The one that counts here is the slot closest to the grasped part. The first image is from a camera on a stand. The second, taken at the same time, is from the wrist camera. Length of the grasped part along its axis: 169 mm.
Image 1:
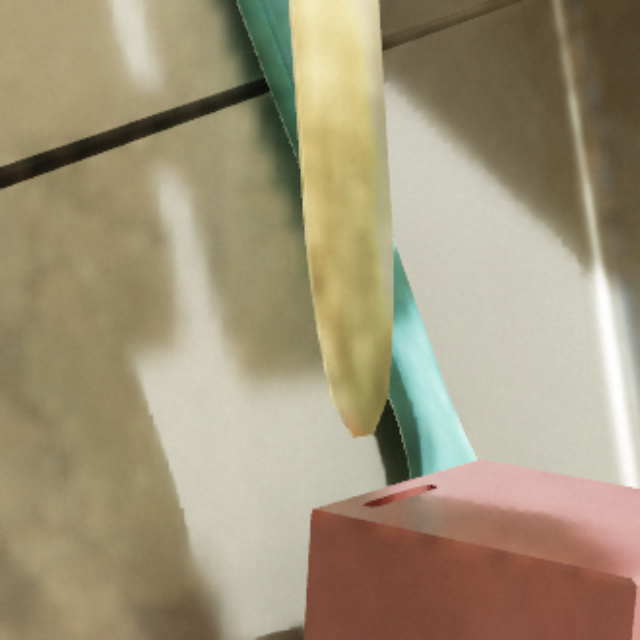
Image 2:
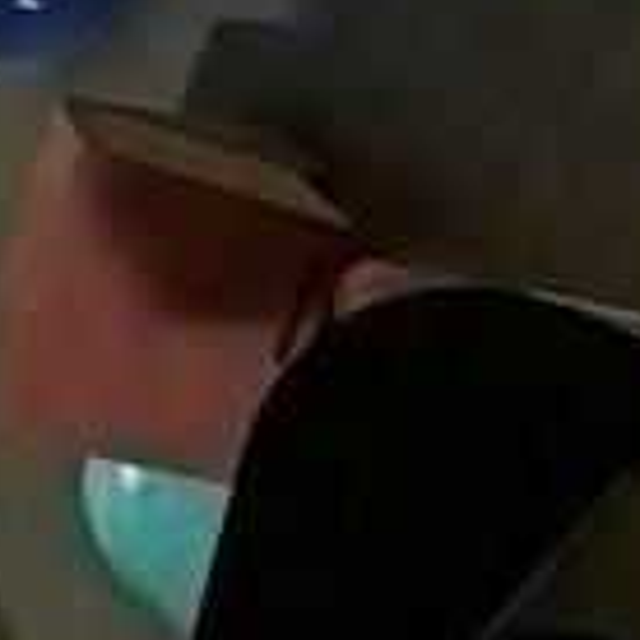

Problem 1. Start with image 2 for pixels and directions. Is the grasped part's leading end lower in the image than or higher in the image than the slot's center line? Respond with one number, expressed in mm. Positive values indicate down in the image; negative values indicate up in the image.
-6

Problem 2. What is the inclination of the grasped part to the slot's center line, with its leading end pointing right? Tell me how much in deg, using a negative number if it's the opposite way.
-7

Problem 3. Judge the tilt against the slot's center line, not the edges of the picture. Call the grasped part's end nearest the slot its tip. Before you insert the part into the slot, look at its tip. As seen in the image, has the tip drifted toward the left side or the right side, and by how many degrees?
The left side, 7 degrees

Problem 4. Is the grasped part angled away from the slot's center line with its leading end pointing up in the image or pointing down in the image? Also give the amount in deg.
7 deg up

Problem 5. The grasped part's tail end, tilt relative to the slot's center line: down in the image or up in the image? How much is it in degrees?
7 deg down
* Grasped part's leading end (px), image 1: (362, 436)
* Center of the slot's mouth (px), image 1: (401, 495)
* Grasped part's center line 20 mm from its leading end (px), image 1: (353, 264)
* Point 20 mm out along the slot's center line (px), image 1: (412, 332)
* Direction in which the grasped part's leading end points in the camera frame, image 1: [0.05, 1.00, 0.05]
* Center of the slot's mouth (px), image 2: (297, 313)
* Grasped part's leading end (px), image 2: (341, 285)
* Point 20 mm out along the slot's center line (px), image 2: (340, 368)
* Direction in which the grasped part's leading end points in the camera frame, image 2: [-0.60, -0.42, 0.68]
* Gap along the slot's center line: 8 mm
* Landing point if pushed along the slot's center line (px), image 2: (324, 266)
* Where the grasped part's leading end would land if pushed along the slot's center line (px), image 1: (358, 503)

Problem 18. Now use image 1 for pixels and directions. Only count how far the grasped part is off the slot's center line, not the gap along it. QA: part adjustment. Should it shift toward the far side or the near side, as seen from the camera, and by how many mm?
Far side, 6 mm

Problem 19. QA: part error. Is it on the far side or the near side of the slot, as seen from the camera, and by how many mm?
Near side, 6 mm

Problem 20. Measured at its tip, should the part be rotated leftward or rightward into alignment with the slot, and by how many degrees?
Leftward, 7°

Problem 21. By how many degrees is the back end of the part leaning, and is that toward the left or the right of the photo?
7°, toward the left.

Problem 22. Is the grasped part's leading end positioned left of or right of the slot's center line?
Left
